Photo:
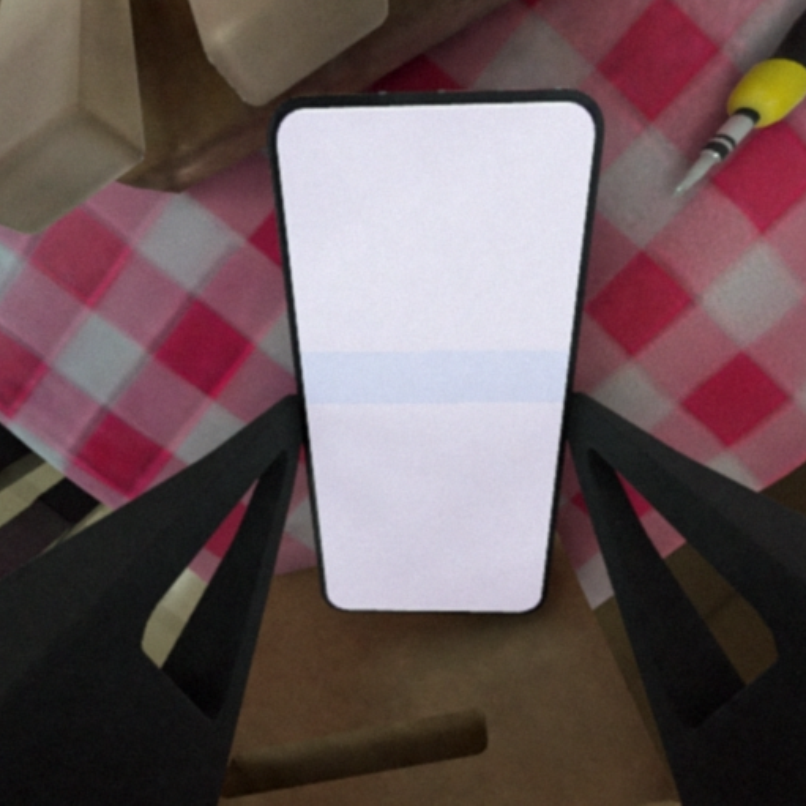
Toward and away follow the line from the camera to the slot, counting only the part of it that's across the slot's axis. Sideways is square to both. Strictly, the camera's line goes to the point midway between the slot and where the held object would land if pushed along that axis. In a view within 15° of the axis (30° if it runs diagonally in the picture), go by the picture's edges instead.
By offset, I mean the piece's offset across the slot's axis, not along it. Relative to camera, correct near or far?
Near

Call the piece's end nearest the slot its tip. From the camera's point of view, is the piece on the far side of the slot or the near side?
The far side

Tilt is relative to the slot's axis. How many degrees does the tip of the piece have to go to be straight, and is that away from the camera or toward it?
11°, toward the camera

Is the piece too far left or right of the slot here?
right

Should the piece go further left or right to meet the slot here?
left

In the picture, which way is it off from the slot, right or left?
right

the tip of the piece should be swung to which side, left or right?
right
